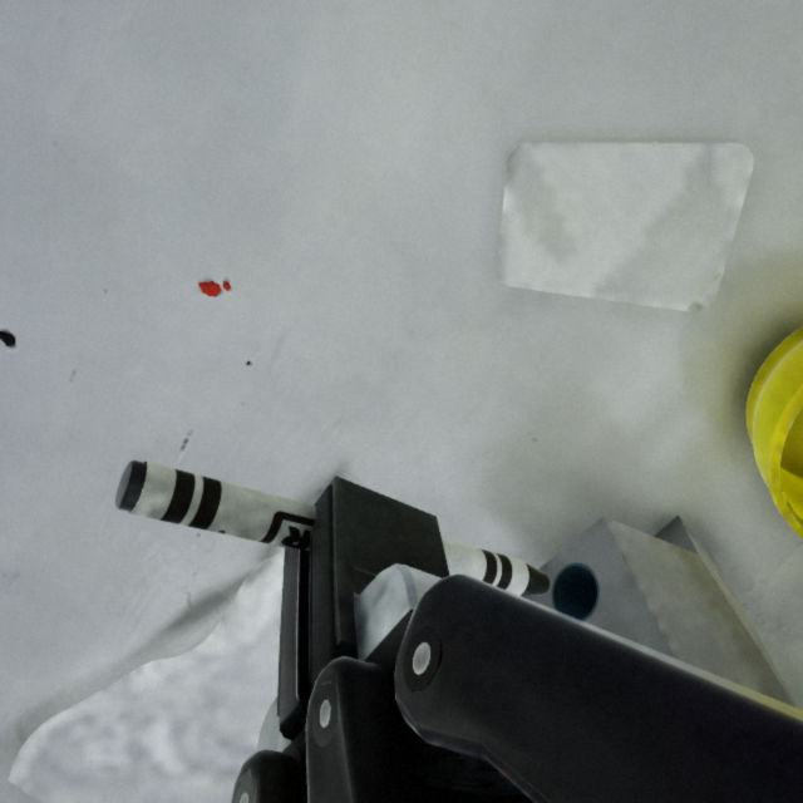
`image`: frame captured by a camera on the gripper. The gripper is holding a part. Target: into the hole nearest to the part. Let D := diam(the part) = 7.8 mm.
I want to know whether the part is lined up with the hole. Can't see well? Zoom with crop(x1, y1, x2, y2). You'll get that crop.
crop(440, 500, 680, 740)
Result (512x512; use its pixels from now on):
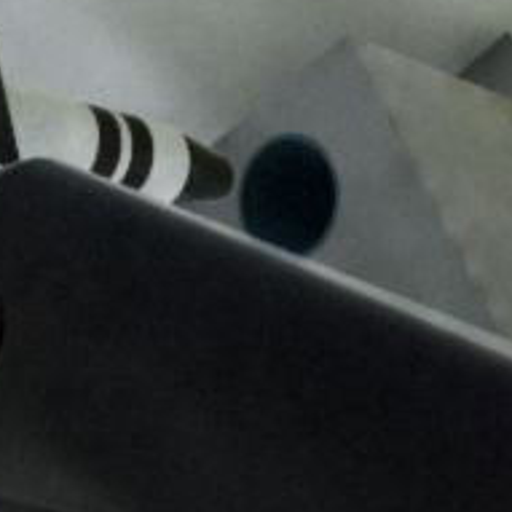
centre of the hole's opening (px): [286, 197]
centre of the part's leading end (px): [221, 179]
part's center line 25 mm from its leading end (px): [33, 134]
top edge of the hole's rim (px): [299, 139]
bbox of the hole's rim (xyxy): [242, 138, 334, 257]
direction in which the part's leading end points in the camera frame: [0.80, 0.31, 0.51]
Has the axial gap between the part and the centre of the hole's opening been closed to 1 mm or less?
no
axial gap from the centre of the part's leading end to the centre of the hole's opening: 14 mm
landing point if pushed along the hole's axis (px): [311, 205]
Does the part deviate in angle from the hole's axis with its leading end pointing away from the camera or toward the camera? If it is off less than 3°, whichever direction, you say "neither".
neither
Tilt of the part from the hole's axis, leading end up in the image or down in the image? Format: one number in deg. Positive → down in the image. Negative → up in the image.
-2
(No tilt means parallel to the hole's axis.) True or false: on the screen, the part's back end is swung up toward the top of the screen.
False
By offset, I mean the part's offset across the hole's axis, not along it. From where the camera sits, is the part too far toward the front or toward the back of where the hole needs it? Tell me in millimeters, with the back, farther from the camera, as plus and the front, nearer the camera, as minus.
-3 mm
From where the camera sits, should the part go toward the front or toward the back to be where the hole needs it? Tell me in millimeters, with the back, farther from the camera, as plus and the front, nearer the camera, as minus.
+3 mm
